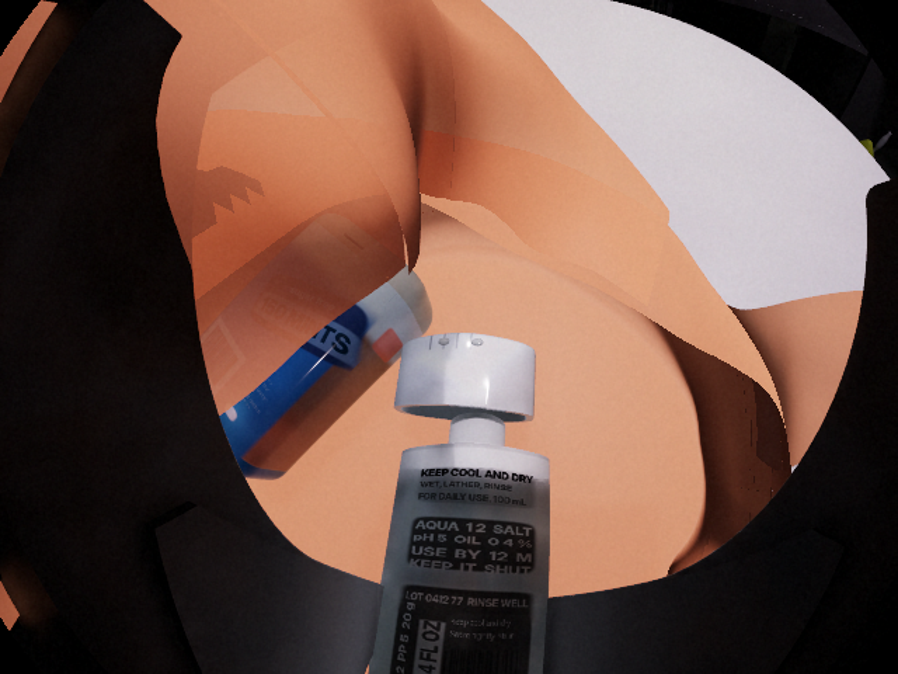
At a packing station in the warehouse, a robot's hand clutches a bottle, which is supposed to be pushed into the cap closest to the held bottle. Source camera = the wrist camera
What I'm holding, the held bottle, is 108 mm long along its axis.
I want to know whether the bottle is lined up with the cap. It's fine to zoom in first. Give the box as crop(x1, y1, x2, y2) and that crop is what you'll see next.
crop(290, 350, 580, 640)
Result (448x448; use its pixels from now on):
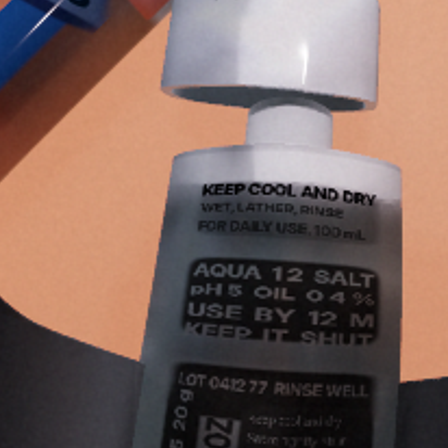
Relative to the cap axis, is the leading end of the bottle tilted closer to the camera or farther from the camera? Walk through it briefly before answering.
If it were straight, the bottle would be seen about 81° from end-on
It's seen about 64° from end-on
Its tail end leans 81 - 64 = 17° closer to the camera, so its leading end points farther from the camera
Answer: Farther
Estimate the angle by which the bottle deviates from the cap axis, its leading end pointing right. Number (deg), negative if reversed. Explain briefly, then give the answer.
Leading end at (290, 116)
50 mm back along its center line: (270, 358)
If it were straight, that would be at (267, 349)
The difference has a component of 1.5 px right
At about 5.29 px/mm, that's 1.5 / 5.29 = 0.3 mm
Its tail end leans asin(0.3 / 50) = 0° that way
Answer: 0
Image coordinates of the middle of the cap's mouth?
(266, 99)
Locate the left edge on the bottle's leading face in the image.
(247, 112)
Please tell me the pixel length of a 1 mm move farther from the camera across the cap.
0.9
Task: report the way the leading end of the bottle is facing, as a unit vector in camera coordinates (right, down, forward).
[0.10, -0.77, 0.63]
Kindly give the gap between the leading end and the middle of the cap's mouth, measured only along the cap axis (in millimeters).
2.9 mm
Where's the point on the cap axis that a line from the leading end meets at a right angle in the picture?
(265, 112)
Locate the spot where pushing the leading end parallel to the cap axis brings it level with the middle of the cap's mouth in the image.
(291, 102)
